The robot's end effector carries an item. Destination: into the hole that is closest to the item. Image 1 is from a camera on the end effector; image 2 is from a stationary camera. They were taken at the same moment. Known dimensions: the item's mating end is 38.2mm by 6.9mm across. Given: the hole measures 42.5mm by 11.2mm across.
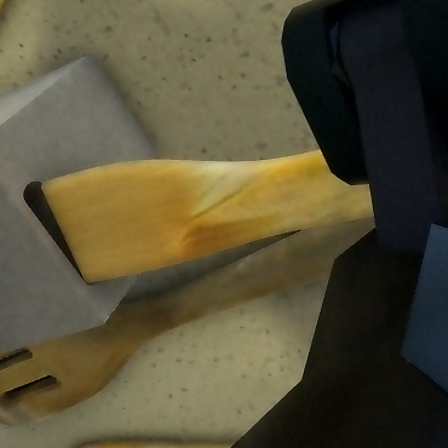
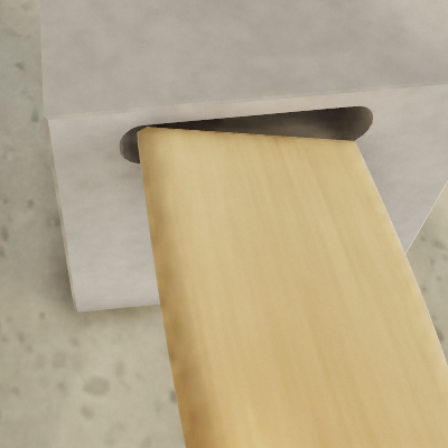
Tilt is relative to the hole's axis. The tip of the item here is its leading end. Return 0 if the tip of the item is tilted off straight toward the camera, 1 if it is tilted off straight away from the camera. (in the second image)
1

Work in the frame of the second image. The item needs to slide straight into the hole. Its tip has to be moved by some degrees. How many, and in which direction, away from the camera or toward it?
8 degrees, toward the camera.

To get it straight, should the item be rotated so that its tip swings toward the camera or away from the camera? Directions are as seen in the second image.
Toward the camera

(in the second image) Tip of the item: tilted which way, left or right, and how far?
2° to the left

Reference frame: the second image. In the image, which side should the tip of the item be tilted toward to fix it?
Right

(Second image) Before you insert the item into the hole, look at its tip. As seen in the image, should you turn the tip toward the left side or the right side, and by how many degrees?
The right side, 2 degrees

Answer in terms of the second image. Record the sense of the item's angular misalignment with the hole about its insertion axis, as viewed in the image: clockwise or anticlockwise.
clockwise

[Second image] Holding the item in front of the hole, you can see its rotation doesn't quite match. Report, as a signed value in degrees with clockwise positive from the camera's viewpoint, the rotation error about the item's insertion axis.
+13 degrees
